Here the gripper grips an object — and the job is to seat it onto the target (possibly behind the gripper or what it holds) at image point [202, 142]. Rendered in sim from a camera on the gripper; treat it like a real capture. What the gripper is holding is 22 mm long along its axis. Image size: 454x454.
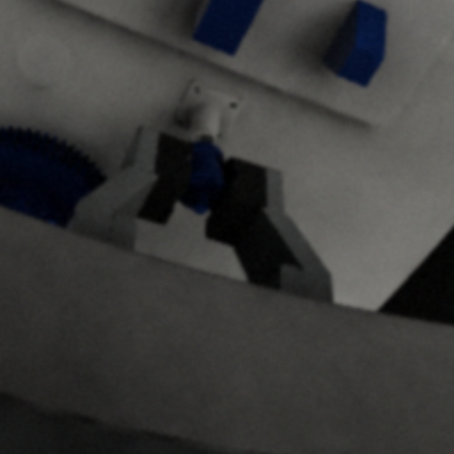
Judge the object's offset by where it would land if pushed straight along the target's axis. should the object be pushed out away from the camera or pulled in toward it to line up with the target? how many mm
pushed out away from the camera, 2.1 mm
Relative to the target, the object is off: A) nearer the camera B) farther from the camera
A
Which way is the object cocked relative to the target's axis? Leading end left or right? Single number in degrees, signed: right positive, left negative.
-5.4
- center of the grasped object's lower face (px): (199,160)
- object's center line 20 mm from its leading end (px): (200,206)
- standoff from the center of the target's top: 10.8 mm
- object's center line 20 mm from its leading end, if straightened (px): (192,209)
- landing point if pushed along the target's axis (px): (203,136)
